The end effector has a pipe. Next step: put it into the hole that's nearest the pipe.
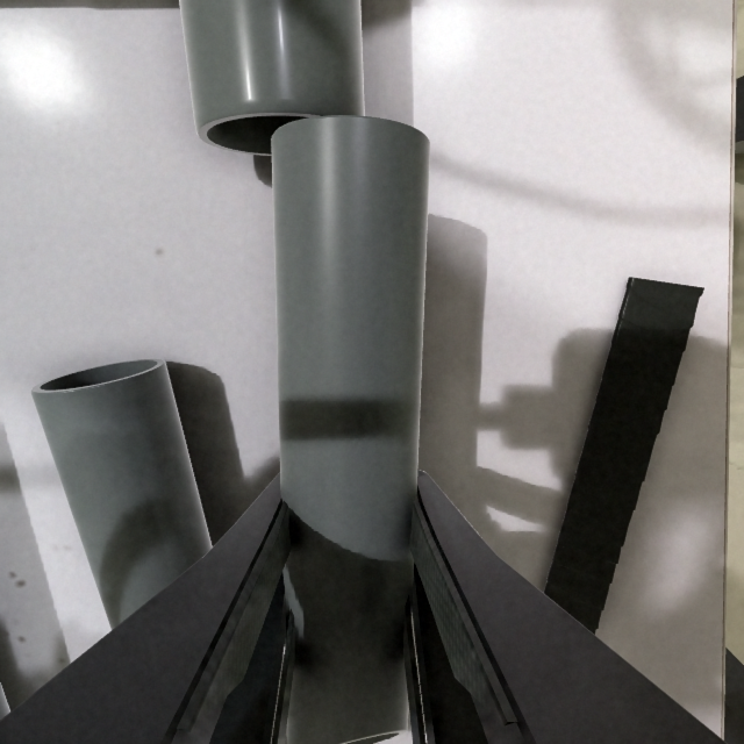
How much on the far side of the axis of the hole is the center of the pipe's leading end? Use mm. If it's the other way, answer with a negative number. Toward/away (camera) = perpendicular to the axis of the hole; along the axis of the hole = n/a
-15.2
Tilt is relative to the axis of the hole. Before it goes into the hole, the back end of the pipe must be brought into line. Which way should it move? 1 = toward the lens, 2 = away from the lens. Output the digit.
2
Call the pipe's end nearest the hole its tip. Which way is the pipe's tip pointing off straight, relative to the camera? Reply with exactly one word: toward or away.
away
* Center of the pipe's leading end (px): [351, 143]
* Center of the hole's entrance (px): [283, 136]
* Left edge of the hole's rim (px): [209, 137]
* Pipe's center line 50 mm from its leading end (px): [349, 427]
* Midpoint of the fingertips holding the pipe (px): [349, 495]
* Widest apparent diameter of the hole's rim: 145 px
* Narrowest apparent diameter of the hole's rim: 37 px
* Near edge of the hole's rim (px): [276, 114]
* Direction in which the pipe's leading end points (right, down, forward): [0.02, -0.98, -0.20]
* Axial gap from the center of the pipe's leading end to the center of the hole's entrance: 4.7 mm
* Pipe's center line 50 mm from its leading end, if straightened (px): [363, 422]
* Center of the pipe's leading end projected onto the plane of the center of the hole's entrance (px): [350, 112]
